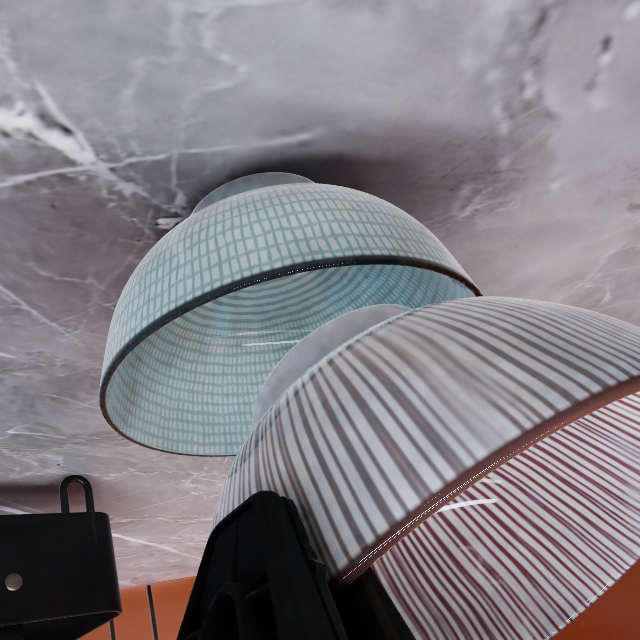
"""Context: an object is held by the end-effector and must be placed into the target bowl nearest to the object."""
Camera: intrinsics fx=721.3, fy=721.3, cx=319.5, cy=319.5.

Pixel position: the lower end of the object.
(344, 383)
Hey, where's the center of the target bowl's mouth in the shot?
(300, 376)
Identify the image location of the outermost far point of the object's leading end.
(362, 433)
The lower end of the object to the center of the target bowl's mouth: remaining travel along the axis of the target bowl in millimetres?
19 mm
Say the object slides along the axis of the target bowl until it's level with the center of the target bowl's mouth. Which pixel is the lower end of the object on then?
(324, 316)
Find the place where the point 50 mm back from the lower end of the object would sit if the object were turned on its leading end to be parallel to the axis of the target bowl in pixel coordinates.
(410, 597)
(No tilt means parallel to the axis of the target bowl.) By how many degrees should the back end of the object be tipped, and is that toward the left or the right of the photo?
16°, toward the left.
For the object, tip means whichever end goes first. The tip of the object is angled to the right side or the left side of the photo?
It is angled to the left side.
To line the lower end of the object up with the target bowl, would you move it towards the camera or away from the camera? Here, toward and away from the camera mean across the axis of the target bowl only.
Away
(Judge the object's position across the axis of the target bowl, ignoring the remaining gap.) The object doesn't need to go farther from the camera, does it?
Yes, it does.
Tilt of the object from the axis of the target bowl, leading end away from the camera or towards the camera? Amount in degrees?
Away, 12 degrees
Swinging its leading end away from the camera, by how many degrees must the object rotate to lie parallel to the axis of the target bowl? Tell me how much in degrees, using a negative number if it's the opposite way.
-12
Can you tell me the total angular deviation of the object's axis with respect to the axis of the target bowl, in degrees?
20 degrees
